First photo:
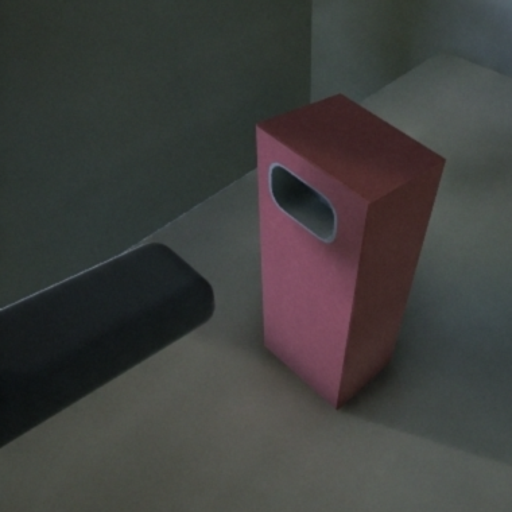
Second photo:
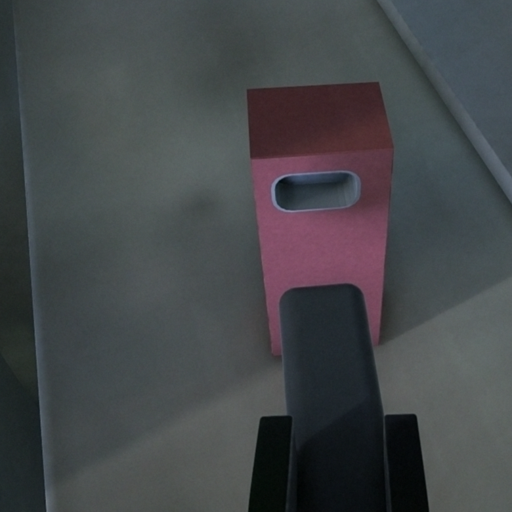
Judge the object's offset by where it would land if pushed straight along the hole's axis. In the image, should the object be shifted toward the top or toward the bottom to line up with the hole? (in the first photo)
Toward the top
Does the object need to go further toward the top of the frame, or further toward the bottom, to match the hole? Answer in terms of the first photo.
Further toward the top
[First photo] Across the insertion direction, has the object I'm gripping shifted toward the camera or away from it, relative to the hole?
It has shifted away from the camera.
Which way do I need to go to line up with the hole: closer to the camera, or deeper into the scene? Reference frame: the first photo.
Closer to the camera.
